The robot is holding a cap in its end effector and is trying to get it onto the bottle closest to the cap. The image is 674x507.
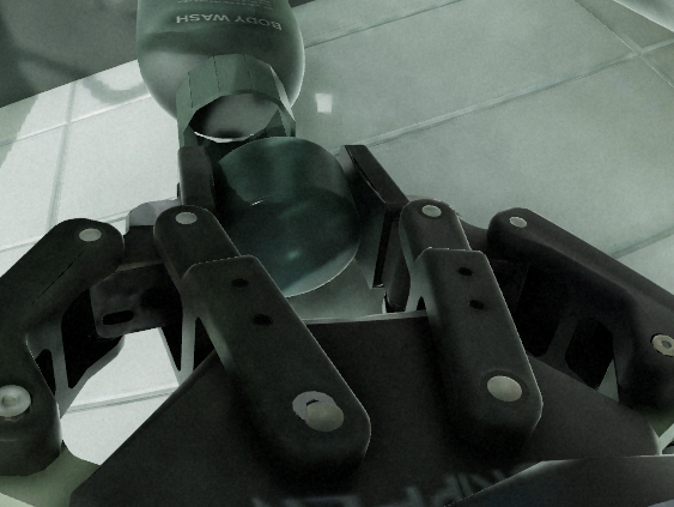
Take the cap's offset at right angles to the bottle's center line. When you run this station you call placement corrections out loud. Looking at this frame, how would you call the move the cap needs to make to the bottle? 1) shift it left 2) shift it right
1
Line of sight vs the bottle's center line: 36.5°
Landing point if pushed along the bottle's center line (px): (265, 155)
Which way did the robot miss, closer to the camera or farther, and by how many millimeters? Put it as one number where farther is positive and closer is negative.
+7.5 mm
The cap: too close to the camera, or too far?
Too far
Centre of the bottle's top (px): (237, 140)
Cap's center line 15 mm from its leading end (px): (283, 227)
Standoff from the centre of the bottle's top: 14.4 mm
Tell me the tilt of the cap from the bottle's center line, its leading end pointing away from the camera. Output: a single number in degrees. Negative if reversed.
1.1
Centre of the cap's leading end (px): (273, 189)
